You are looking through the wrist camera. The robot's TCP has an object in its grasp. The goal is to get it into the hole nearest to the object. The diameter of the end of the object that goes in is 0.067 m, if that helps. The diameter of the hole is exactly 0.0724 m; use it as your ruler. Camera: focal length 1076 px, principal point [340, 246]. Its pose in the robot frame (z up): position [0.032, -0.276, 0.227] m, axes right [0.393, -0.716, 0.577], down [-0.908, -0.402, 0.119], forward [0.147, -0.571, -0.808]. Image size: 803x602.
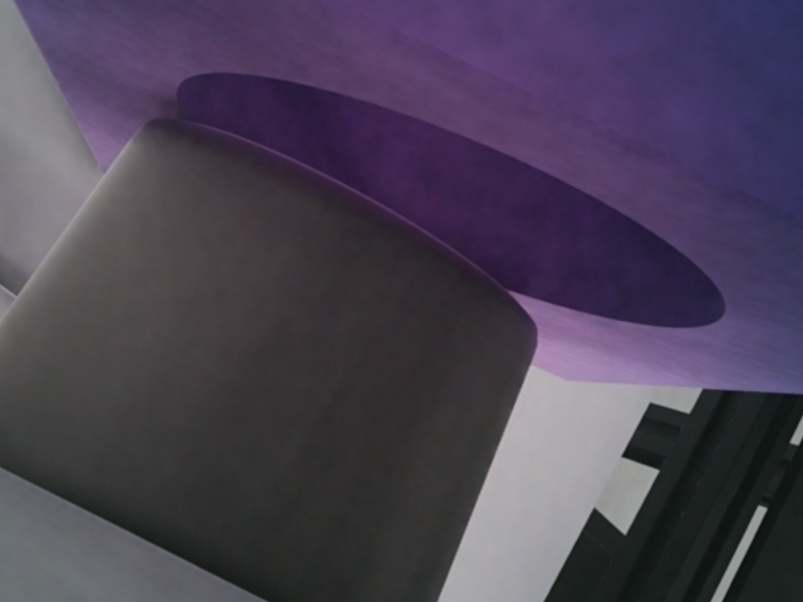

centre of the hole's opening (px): [439, 213]
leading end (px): [343, 228]
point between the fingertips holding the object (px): [152, 557]
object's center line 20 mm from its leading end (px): [273, 356]
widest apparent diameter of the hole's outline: 589 px
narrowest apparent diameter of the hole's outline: 128 px
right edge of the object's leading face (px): [537, 332]
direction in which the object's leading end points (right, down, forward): [0.47, -0.87, 0.15]
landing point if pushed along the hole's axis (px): [356, 198]
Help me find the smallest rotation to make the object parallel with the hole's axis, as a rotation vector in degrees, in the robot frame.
[0, 3, 4]
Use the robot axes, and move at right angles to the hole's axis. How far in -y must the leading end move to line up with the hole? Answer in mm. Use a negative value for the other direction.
1.3
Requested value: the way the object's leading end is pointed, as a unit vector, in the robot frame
[1.00, -0.07, 0.05]
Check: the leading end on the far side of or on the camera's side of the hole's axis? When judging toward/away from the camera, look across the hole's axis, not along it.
far side
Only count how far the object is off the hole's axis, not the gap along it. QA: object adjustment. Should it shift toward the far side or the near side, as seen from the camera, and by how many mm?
Near side, 12.2 mm
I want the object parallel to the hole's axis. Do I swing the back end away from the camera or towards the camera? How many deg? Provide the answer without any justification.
0°
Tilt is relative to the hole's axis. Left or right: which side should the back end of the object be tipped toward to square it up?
Right
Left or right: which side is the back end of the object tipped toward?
Left
